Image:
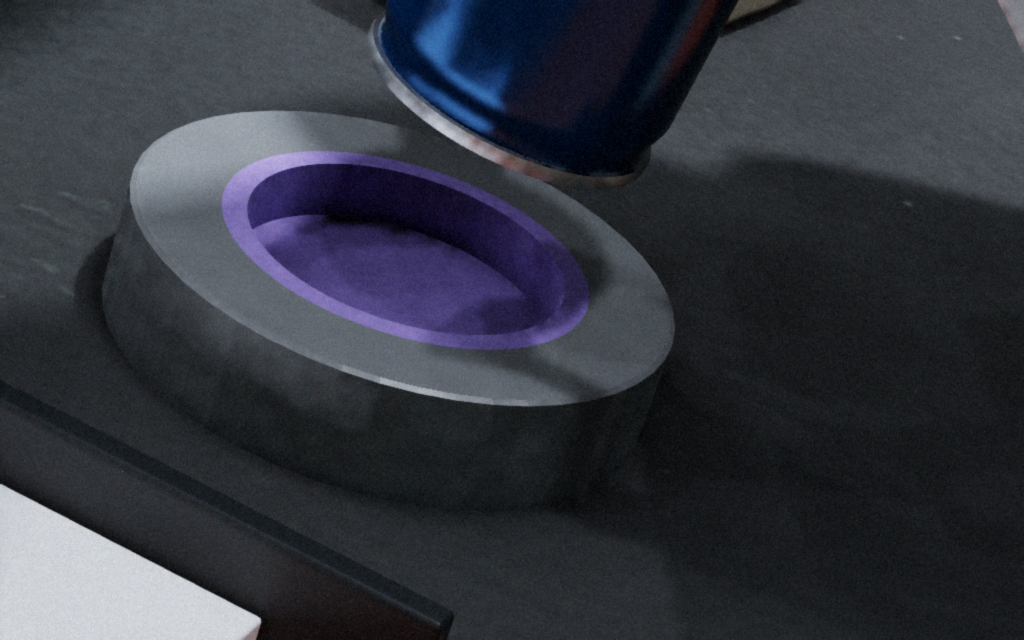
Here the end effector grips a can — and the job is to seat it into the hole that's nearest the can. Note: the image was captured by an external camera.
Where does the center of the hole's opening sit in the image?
(407, 246)
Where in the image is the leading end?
(506, 100)
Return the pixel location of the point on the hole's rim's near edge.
(382, 318)
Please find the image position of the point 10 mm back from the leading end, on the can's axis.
(531, 51)
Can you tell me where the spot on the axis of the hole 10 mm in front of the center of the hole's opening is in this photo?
(423, 196)
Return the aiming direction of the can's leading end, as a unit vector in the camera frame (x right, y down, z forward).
[-0.42, 0.79, 0.44]
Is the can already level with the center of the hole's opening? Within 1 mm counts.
no
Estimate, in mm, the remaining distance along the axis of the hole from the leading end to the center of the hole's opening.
33 mm
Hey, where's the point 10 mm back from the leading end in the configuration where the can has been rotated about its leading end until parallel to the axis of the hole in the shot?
(524, 48)
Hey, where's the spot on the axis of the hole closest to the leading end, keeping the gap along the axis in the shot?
(461, 77)
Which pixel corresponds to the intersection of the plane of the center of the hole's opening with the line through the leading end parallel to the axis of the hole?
(451, 270)
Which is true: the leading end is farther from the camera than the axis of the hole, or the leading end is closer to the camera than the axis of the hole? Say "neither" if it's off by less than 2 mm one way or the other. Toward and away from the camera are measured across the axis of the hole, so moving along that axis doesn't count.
closer
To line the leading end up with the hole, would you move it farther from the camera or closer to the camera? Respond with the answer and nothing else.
farther
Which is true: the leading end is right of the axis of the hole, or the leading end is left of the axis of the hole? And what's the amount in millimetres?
9 mm right
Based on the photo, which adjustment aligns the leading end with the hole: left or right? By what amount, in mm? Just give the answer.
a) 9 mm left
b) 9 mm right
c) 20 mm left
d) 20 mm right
a
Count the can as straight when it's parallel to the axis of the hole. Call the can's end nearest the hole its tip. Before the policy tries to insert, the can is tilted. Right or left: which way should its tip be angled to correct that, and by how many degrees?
Right, 8 degrees
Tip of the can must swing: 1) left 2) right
2
